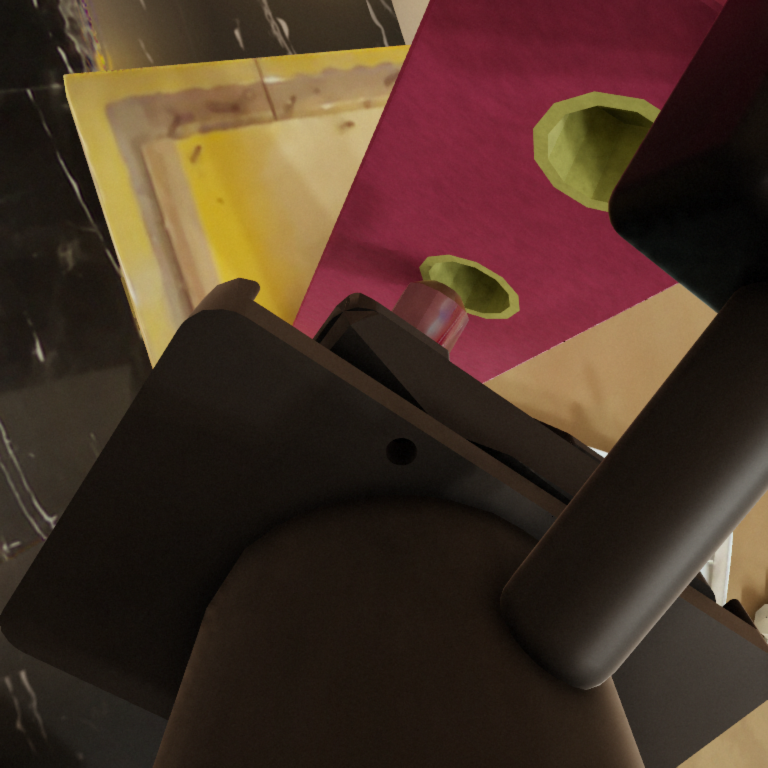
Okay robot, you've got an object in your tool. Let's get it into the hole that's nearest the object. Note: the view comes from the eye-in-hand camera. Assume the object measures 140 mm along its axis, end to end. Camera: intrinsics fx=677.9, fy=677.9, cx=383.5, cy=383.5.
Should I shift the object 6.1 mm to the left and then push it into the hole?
No. That move goes the wrong way. Tilt the object's back end 5° to the right and 8° nearer to the camera, pivoting on its leading end. Shift the object 6.1 mm to the right. Then slide it straight in.
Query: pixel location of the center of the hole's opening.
(468, 288)
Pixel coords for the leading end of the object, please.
(444, 291)
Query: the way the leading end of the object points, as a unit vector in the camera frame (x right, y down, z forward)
[0.51, -0.85, 0.15]
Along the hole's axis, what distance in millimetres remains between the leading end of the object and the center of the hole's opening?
4.5 mm
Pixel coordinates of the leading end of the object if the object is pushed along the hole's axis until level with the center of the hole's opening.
(450, 279)
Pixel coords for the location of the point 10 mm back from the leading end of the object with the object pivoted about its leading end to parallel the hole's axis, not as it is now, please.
(430, 319)
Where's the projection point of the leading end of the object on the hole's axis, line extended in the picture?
(462, 301)
